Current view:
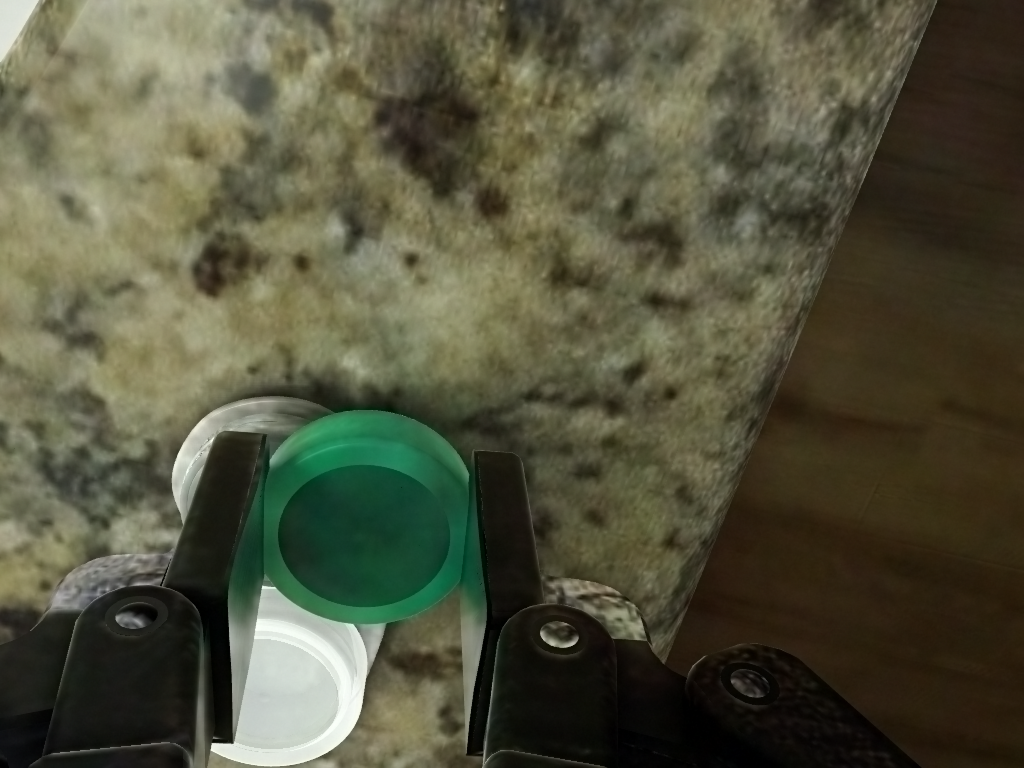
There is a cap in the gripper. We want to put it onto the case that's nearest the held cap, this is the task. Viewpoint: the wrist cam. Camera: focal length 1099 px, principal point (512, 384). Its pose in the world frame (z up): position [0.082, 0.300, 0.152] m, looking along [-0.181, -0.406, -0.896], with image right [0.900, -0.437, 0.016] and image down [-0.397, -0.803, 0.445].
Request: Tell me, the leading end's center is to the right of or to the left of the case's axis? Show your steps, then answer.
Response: Leading end at (367, 502), case at (271, 514)
Gap along the axis ≈ 1.7 mm
Pushed straight on, it lands at (369, 496)
Its miss has a component of 90.1 px right
Scale that way ≈ 6.89 px/mm
Offset = 90.1 / 6.89 = 13.1 mm
Final answer: Right
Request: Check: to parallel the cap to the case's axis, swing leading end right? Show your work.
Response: Leading end at (367, 502)
10 mm back along its center line: (364, 542)
If it were straight, that would be at (360, 542)
The difference has a component of 3.8 px right
At about 7.35 px/mm, that's 3.8 / 7.35 = 0.5 mm
Its rear end leans asin(0.5 / 10) = 3° that way, so its leading end points left
Final answer: Yes
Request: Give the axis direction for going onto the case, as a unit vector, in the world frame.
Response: [0.00, 0.00, -1.00]
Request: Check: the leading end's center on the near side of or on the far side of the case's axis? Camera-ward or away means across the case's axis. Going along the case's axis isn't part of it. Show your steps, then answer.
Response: Leading end at (367, 502), case at (271, 514)
Gap along the axis ≈ 1.7 mm
Pushed straight on, it lands at (369, 496)
Its miss has a component of 40.1 px to the near side
Scale that way ≈ 5.73 px/mm
Offset = 40.1 / 5.73 = 7.0 mm
Final answer: Near side
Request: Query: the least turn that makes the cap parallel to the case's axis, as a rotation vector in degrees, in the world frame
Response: [-1, -3, 0]
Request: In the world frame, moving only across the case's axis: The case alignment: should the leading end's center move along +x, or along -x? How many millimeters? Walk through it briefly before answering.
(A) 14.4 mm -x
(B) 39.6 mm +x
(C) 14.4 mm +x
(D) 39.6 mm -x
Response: Move right ≈ -13.1 mm, along [0.74, -0.67, 0.00]
Move to the far side ≈ 7.0 mm, along [-0.67, -0.74, 0.00]
x: -13.1 × 0.74 + 7.0 × -0.67 = -14.4 mm
Final answer: A
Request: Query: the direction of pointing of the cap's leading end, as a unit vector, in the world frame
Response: [-0.05, 0.02, -1.00]
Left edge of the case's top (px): (179, 493)
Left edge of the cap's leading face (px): (261, 480)
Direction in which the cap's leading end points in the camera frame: [-0.07, -0.44, 0.89]
